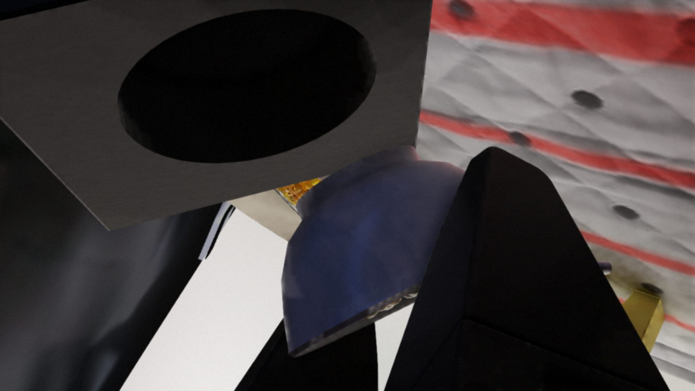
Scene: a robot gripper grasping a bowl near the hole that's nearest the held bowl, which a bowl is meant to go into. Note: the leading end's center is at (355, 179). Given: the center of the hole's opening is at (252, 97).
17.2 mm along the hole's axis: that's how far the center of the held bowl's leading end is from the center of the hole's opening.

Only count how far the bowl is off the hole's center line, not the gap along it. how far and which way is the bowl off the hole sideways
12 mm right

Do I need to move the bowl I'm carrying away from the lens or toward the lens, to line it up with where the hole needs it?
I need to move it toward the lens.

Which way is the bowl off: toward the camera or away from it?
Away from the camera, 3 mm.

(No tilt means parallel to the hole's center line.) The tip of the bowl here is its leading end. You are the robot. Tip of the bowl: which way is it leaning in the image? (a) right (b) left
b

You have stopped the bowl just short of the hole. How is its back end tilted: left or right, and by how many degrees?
Right, 11°

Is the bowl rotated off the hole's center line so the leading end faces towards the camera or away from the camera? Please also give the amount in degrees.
Towards, 11°

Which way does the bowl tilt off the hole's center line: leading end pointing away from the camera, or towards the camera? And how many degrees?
Towards, 11°
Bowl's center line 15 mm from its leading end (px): (399, 265)
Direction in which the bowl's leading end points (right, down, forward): [-0.44, -0.88, 0.20]
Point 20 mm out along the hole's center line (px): (279, 208)
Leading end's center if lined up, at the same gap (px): (275, 191)
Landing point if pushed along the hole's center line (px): (328, 88)
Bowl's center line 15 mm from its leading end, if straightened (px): (382, 268)
